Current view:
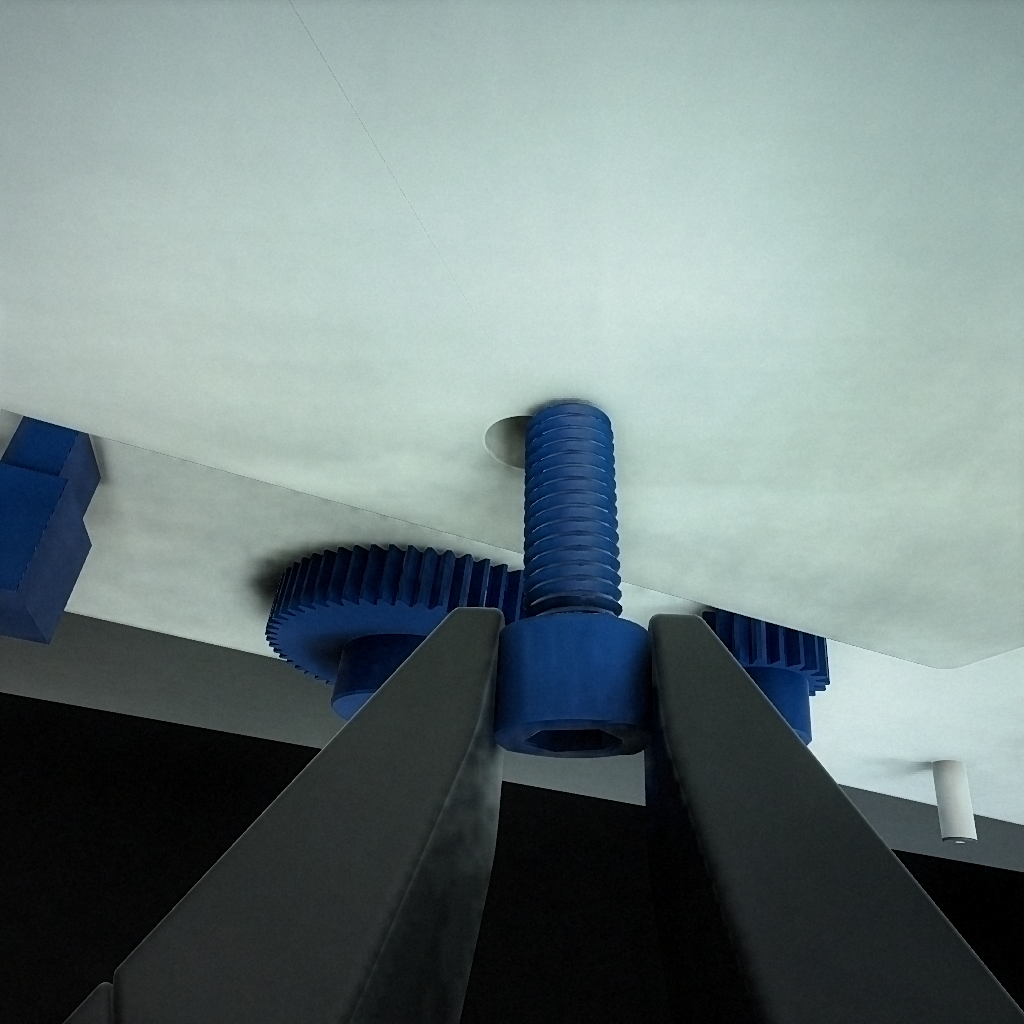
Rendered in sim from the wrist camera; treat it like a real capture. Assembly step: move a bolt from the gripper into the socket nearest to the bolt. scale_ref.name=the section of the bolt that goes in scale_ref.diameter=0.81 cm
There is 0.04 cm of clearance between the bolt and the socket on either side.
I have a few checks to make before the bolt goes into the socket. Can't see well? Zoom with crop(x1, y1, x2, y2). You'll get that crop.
crop(330, 310, 820, 800)
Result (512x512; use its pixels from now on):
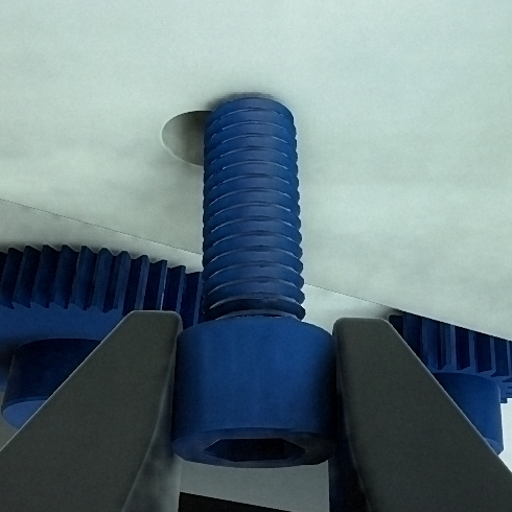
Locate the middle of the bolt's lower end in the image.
(249, 124)
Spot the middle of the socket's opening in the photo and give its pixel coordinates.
(210, 141)
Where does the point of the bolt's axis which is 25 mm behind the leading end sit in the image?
(254, 404)
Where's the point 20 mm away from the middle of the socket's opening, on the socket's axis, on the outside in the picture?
(184, 341)
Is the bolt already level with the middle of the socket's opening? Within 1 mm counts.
yes
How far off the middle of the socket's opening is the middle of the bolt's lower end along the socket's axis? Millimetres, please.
1.0 mm
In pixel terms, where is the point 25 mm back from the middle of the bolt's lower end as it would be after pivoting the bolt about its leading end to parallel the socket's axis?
(221, 400)
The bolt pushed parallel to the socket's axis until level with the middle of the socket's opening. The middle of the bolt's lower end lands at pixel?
(250, 116)
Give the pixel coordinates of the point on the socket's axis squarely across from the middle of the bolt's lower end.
(208, 149)
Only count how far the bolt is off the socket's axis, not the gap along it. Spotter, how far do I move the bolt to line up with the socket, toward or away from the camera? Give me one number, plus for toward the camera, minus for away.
-4.6 mm
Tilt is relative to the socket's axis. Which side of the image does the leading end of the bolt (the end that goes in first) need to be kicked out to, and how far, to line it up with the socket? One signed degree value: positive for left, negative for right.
-6°
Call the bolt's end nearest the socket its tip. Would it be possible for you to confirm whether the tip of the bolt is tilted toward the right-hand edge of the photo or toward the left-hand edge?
It is tilted toward the left-hand edge.
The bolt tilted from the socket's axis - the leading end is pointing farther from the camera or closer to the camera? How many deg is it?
closer, 1 degree
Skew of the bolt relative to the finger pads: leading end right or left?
left
